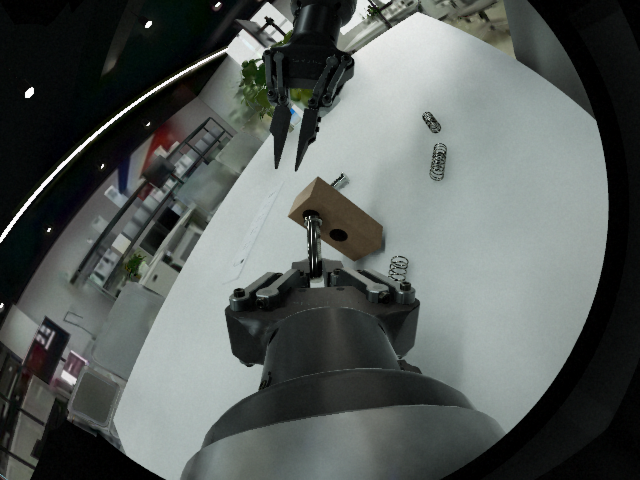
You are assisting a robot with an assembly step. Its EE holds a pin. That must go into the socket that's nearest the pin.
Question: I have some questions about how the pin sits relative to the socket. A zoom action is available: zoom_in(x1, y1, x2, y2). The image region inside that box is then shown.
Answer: zoom_in(240, 190, 350, 300)
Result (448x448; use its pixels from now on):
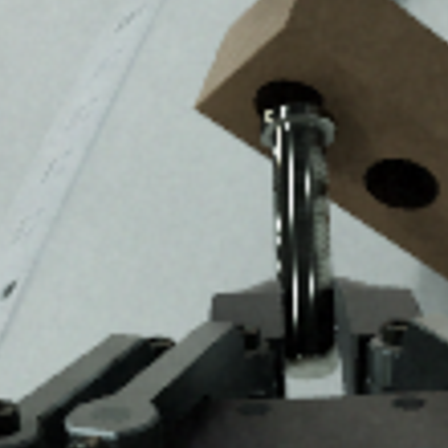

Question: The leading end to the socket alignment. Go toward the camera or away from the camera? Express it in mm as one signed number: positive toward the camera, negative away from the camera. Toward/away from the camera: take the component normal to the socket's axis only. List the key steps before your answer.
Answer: Leading end at (297, 122), socket at (292, 108)
Gap along the axis ≈ 4.3 mm
Pushed straight in, it lands at (302, 108)
Its miss has a component of 3.0 px toward the camera
Scale that way ≈ 3.0 px/mm
Offset = 3.0 / 3.0 = 1.0 mm
Final answer: -1.0

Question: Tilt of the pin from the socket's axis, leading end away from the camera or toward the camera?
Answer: toward
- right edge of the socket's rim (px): (330, 121)
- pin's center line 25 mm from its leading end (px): (302, 222)
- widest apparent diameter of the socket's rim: 80 px
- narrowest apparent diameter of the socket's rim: 54 px
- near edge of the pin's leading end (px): (306, 101)
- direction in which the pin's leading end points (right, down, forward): [-0.05, -0.89, 0.46]
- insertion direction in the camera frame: [0.22, -0.75, 0.62]
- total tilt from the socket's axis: 20 degrees
